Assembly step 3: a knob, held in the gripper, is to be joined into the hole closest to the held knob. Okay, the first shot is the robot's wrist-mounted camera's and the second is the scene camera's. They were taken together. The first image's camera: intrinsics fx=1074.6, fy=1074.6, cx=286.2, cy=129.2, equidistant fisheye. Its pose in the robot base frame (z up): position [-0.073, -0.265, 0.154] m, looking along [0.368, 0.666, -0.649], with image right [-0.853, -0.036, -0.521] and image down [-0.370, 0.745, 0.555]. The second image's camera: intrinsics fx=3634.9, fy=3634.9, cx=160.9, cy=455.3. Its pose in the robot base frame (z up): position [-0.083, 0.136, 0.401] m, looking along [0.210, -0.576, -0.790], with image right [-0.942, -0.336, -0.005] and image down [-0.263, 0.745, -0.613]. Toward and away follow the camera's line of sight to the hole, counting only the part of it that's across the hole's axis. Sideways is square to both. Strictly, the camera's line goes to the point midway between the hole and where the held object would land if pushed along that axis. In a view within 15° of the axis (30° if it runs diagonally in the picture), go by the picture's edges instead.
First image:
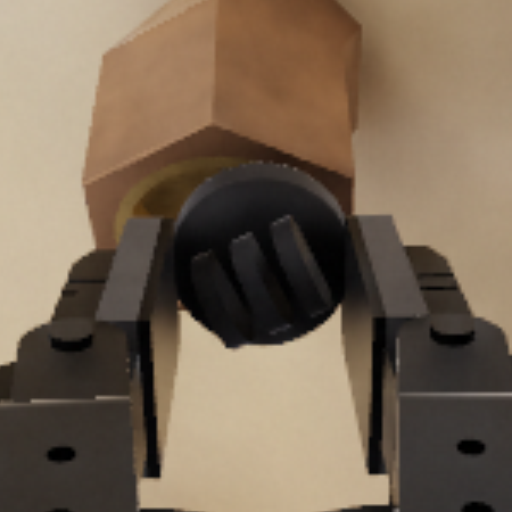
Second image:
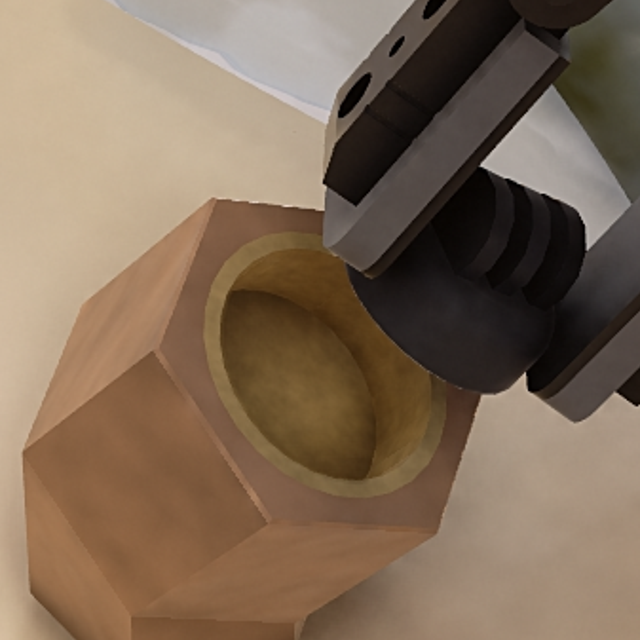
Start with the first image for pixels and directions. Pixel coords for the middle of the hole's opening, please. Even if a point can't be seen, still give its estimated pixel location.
[221, 235]

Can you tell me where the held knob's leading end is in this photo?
[261, 243]

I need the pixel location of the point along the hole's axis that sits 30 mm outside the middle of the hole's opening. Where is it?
[219, 386]

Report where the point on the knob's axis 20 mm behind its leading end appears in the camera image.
[262, 303]

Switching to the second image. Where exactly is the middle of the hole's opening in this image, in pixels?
[327, 363]

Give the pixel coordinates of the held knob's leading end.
[427, 314]

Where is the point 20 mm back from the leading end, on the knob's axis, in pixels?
[532, 203]

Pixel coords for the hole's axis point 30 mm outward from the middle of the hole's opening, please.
[467, 261]

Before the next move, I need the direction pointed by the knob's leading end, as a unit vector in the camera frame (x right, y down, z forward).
[-0.59, 0.65, 0.48]

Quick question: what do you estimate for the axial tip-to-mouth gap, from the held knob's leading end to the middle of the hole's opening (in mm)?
9.0 mm

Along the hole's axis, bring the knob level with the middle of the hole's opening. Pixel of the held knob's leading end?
[386, 343]

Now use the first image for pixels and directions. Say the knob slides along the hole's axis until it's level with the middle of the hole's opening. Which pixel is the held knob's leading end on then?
[260, 201]

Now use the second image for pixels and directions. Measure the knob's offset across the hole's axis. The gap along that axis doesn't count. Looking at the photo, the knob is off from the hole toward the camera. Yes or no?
No

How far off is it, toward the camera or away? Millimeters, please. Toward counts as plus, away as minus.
-9.9 mm

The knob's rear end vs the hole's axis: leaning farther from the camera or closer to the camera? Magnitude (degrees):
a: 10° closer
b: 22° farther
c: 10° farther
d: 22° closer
b

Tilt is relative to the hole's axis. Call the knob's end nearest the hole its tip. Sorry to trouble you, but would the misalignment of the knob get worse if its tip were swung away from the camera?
No

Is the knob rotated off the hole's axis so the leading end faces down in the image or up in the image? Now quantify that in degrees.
down, 10°

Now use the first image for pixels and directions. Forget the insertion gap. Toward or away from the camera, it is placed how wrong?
Too much toward the camera
